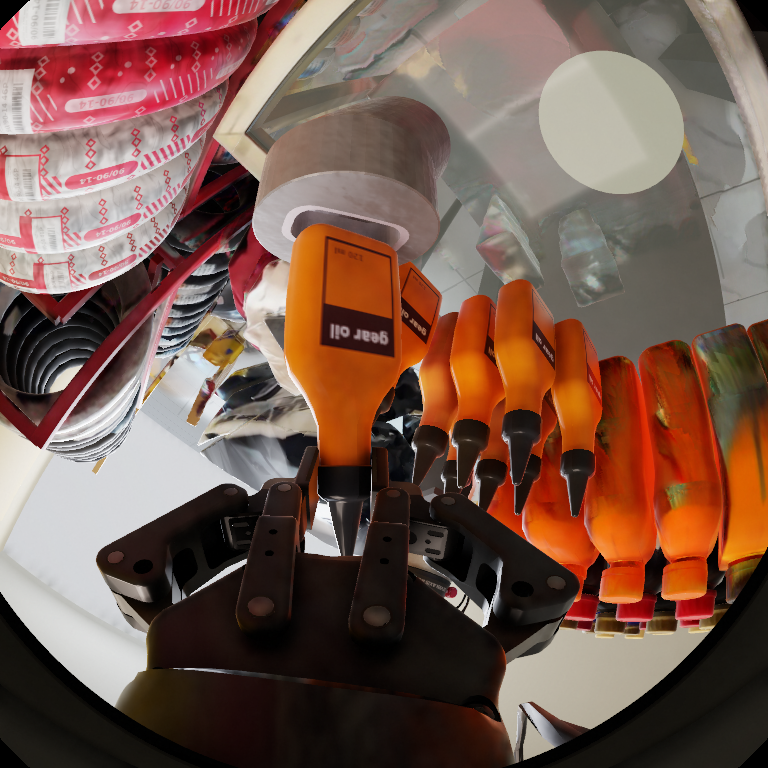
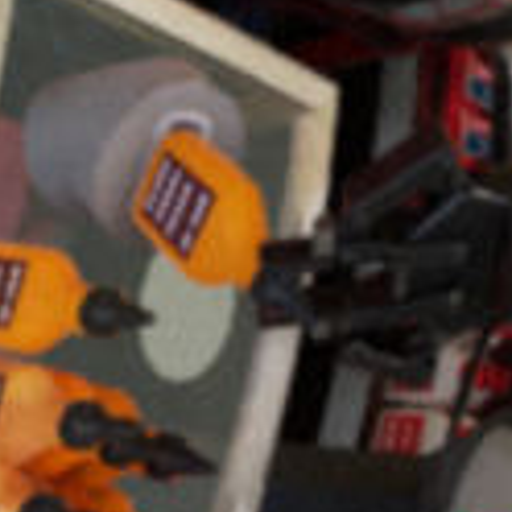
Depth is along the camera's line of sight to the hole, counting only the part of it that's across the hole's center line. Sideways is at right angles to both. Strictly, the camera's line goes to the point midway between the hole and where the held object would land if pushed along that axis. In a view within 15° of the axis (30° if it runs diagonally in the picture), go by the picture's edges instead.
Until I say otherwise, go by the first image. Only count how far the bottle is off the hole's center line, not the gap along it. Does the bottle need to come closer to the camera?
Yes.
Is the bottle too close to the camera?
No.
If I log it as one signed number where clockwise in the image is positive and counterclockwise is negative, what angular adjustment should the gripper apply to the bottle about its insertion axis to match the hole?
-7.5°
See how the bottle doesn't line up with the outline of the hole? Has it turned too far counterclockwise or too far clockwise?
clockwise
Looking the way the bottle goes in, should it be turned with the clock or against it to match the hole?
Against it
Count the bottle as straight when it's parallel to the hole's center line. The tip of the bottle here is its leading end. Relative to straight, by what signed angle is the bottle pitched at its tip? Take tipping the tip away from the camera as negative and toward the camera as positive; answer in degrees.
-4.8°
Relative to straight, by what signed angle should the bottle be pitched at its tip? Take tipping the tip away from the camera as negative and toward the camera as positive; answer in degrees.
+4.8°
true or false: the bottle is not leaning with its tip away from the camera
false
